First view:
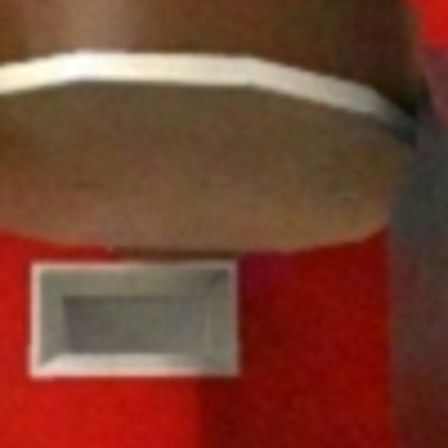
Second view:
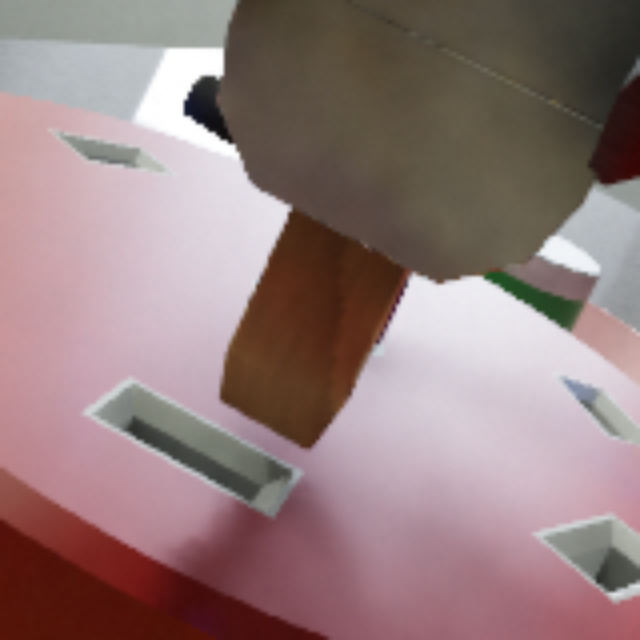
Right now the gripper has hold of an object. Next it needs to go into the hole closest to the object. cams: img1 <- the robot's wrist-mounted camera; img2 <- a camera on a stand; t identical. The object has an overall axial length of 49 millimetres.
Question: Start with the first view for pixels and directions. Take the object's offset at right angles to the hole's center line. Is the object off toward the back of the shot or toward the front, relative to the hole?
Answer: Toward the back
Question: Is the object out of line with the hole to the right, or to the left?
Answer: right
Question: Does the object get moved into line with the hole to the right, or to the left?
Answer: left
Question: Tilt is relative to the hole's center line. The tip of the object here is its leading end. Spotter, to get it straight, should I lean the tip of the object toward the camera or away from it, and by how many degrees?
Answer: Toward the camera, 4°
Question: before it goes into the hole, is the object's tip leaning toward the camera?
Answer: no
